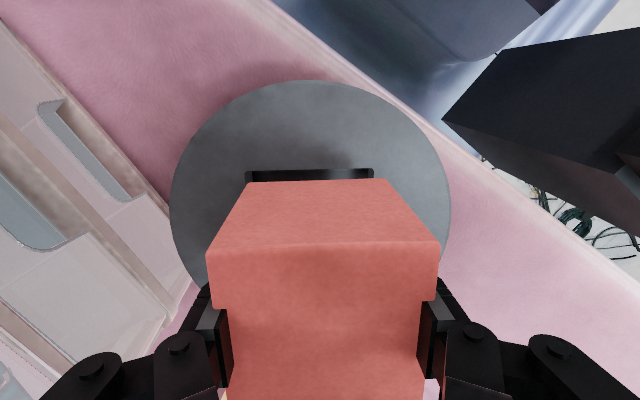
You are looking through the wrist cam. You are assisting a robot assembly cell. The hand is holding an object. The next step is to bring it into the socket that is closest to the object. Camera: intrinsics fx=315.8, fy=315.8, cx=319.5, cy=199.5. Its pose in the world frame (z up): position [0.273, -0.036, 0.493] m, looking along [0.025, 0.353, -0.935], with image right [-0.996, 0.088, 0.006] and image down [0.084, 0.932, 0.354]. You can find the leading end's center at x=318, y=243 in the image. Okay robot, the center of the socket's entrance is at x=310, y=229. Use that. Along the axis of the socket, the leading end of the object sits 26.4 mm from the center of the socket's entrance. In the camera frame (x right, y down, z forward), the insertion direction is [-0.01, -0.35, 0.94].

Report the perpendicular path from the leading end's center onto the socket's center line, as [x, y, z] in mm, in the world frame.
[5.1, 4.5, 0.0]
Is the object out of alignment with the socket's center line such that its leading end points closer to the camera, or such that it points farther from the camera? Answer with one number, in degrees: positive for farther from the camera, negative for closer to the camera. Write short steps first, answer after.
If it were straight, the object would be seen about 28° from end-on
It's seen about 27° from end-on
Its back end leans 28 - 27 = 1° closer to the camera, so its leading end points farther from the camera
Answer: 1
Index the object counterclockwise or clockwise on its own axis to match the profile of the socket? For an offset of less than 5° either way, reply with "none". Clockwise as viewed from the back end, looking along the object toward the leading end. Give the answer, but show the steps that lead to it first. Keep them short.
Across its leading end, its midline runs from x=253, y=245 to x=383, y=240
Matched to the socket, that would run from x=253, y=245 to x=383, y=240
So it's rolled about 0°
Answer: none
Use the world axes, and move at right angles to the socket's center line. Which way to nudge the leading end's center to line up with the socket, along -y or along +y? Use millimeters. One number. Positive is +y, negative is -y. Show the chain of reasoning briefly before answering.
Move right ≈ -4.5 mm, along [-0.99, 0.11, 0.00]
Move farther from the camera ≈ 5.0 mm, along [0.11, 0.99, 0.00]
y: -4.5 × 0.11 + 5.0 × 0.99 = 4.5 mm
Answer: 4.5
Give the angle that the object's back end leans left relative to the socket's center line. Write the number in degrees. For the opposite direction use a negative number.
-2
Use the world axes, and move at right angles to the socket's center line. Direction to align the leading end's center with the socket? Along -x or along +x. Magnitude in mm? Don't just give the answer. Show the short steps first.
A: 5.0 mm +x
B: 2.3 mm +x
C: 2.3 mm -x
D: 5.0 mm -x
Move right ≈ -4.5 mm, along [-0.99, 0.11, 0.00]
Move farther from the camera ≈ 5.0 mm, along [0.11, 0.99, 0.00]
x: -4.5 × -0.99 + 5.0 × 0.11 = 5.0 mm
Answer: A
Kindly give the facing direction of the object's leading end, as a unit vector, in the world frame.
[0.03, 0.02, -1.00]
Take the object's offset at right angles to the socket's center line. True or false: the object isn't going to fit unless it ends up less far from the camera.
False
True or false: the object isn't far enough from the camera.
True
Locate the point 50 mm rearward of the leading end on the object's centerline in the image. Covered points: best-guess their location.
x=322, y=303
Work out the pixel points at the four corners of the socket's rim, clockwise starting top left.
x=243, y=170, x=374, y=168, x=369, y=280, x=255, y=282
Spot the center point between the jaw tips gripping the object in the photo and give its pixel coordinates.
x=322, y=285
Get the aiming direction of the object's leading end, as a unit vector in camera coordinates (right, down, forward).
[-0.04, -0.34, 0.94]
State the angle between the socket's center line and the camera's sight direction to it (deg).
26°
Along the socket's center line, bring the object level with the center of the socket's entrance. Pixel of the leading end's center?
x=318, y=222
